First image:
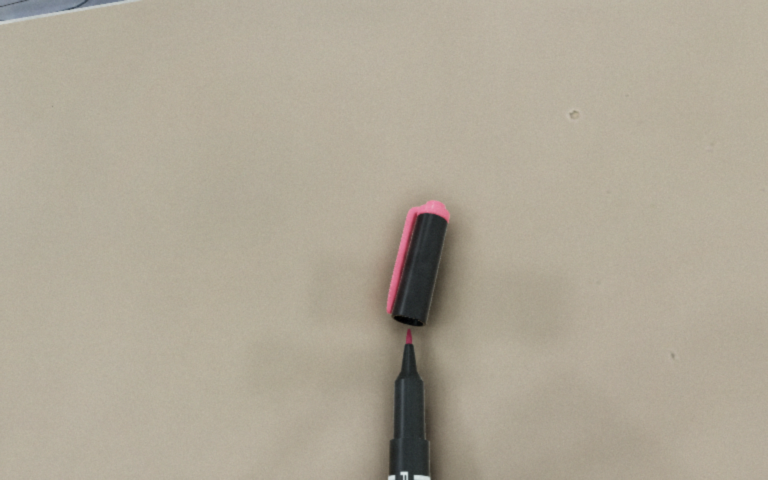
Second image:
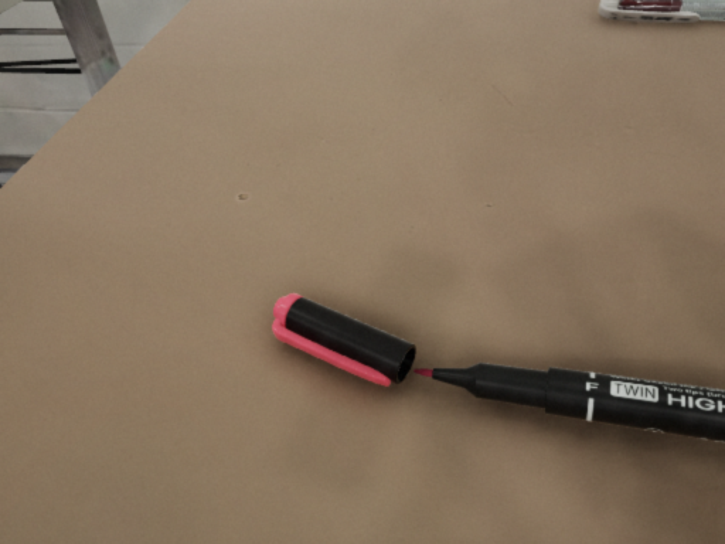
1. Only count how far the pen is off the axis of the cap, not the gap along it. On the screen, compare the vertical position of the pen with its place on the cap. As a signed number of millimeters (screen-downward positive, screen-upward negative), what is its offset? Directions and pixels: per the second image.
+0.7 mm
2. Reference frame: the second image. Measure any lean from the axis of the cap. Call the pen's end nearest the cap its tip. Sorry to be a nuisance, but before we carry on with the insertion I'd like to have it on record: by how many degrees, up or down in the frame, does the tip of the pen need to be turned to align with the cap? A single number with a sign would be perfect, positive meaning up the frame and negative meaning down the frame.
+16°
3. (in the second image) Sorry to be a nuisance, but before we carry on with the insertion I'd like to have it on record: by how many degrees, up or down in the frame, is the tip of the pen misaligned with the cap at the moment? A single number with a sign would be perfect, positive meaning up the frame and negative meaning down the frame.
-16°
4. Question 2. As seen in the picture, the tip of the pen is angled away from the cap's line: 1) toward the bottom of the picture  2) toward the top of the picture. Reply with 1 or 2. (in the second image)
1
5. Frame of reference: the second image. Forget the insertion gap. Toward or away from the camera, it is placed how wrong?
Too far away from the camera
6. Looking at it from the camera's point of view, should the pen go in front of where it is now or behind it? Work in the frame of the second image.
front
